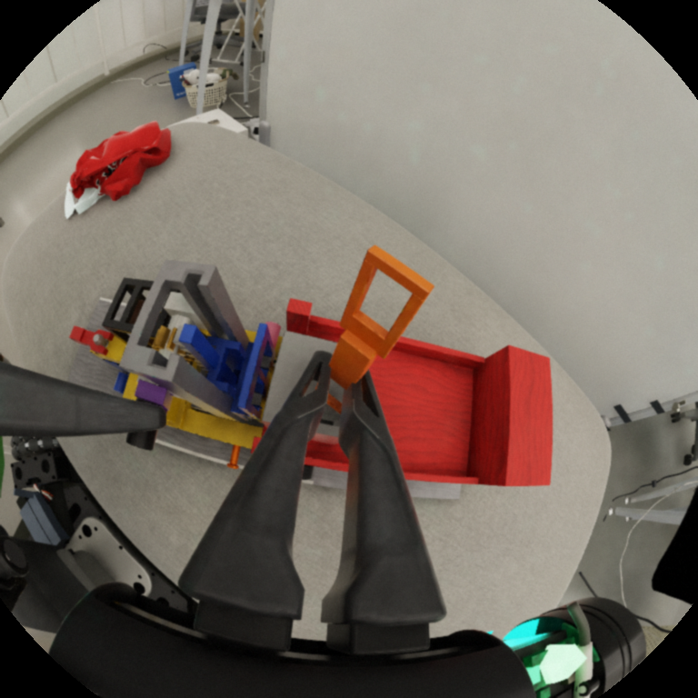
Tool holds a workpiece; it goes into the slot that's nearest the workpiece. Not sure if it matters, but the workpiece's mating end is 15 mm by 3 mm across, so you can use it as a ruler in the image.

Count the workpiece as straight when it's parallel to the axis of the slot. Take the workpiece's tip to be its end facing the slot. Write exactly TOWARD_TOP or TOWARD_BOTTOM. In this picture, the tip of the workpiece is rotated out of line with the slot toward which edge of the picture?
TOWARD_BOTTOM
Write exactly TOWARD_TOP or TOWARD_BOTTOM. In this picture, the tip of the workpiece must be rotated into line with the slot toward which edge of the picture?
TOWARD_TOP
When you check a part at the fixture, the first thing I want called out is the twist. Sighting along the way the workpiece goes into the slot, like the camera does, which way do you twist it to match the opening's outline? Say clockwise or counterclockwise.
counterclockwise
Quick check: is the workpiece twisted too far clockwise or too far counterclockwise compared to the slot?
clockwise
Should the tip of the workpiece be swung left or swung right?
It should be swung right.
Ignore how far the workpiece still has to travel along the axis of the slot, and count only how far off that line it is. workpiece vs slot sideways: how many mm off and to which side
3.7 mm, right
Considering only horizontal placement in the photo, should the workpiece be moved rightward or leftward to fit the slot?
It should be moved leftward.
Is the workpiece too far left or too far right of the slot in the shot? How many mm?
Right, 3.7 mm
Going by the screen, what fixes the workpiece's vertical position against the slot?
Bring it lower
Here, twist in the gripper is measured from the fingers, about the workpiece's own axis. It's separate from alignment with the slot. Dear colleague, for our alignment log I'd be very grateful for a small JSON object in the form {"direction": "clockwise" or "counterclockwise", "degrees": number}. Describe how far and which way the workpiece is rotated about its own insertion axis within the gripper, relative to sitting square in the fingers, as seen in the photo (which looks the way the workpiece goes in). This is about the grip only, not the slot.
{"direction": "clockwise", "degrees": 28}
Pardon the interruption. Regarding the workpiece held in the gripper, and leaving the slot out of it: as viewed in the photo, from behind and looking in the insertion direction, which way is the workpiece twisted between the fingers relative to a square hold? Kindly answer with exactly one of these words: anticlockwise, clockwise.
clockwise
